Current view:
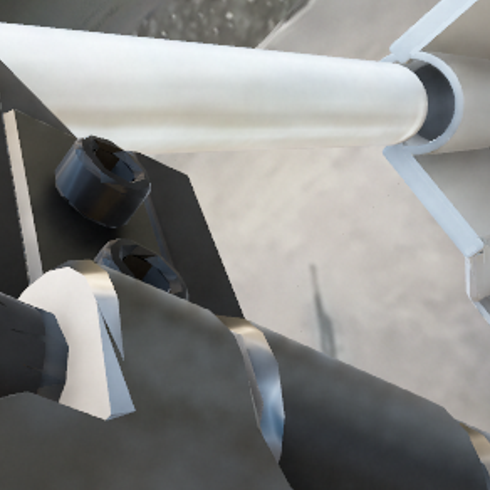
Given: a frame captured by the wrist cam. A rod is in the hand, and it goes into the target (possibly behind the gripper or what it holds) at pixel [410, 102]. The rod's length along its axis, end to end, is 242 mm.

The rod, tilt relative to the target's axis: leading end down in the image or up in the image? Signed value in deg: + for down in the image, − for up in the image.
1
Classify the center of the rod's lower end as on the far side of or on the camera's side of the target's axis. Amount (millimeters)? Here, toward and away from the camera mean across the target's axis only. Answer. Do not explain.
far side, 2.1 mm
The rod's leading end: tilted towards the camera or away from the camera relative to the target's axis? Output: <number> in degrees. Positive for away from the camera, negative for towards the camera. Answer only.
1
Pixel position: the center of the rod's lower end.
(386,104)
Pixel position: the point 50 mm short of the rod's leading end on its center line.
(246,99)
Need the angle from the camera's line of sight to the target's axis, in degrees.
21°
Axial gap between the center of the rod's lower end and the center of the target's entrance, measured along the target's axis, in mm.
5.0 mm
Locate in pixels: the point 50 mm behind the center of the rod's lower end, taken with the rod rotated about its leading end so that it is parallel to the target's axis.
(242,105)
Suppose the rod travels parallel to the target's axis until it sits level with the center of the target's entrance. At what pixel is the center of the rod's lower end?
(398,103)
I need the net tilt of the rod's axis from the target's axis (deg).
1°
